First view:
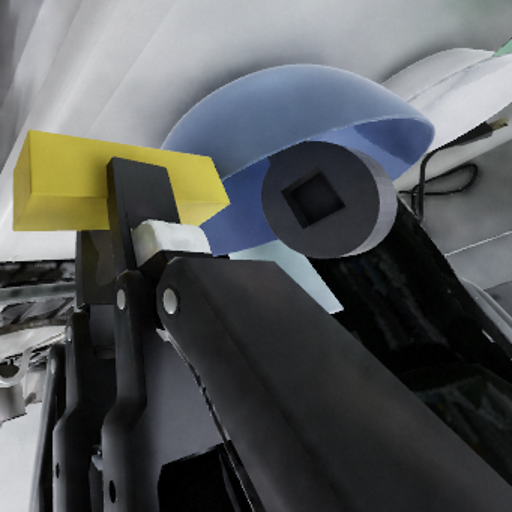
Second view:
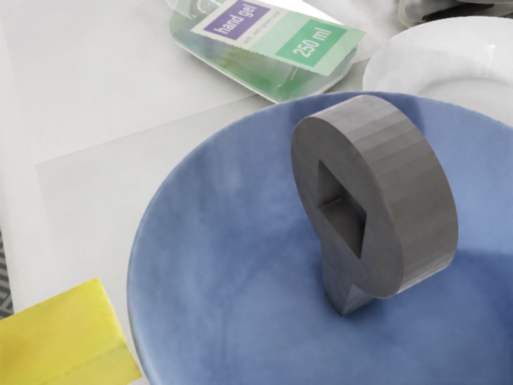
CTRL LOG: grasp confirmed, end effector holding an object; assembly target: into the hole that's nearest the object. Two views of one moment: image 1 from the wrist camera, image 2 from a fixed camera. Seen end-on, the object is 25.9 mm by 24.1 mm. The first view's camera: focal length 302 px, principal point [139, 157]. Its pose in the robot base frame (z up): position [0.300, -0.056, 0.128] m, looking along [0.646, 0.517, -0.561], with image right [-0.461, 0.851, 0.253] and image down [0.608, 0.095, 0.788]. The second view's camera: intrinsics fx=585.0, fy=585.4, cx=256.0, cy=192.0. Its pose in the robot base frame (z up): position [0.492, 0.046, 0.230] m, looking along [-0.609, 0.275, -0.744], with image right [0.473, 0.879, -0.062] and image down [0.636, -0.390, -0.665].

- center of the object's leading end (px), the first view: [202, 193]
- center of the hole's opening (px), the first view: [310, 198]
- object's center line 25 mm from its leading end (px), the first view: [158, 190]
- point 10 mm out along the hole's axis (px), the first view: [300, 197]
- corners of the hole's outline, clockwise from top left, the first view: [280, 191], [317, 166], [345, 206], [302, 229]
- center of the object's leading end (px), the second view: [120, 326]
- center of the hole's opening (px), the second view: [339, 209]
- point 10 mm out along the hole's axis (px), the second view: [315, 221]
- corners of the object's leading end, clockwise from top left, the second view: [97, 275], [116, 312], [143, 377], [126, 344]
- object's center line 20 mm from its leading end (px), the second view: [58, 356]
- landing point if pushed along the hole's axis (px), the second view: [344, 219]
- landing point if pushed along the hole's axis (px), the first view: [304, 198]
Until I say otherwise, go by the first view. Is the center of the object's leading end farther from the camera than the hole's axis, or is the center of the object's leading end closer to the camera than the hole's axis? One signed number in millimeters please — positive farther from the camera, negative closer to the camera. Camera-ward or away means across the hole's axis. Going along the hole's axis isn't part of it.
3.7
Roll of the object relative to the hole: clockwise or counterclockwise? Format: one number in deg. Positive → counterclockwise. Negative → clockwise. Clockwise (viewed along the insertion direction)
-1
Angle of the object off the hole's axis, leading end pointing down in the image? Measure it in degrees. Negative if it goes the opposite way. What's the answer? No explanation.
1
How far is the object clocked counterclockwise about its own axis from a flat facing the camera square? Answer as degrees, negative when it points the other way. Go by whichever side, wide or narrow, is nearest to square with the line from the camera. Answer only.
32
